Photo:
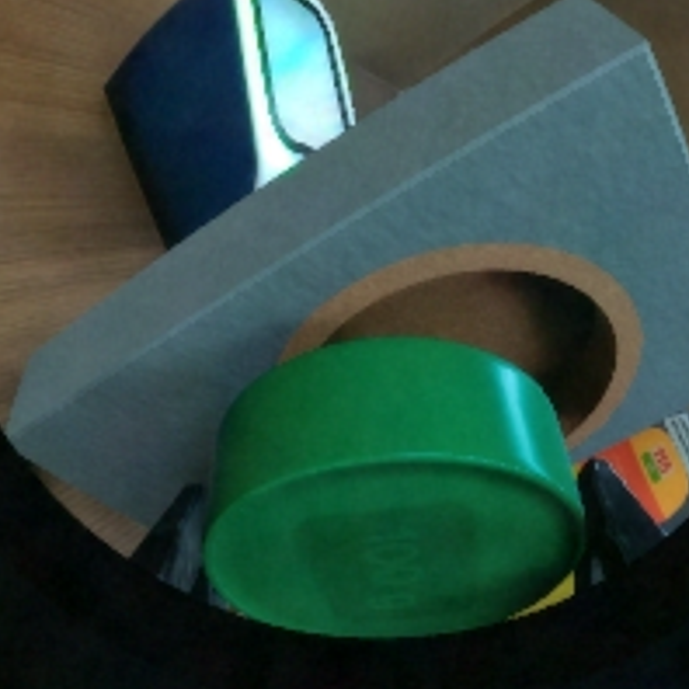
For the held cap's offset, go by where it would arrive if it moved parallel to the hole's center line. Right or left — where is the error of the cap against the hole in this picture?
Left
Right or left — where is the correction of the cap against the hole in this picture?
Right
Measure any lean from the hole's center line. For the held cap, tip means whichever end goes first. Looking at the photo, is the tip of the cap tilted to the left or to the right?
To the right.
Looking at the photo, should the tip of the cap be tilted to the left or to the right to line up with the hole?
To the left.
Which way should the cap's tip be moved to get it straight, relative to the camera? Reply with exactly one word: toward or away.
toward
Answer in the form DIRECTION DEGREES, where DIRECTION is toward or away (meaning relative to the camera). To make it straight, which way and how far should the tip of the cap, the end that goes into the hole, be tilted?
toward 5
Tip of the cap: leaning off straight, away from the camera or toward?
Away
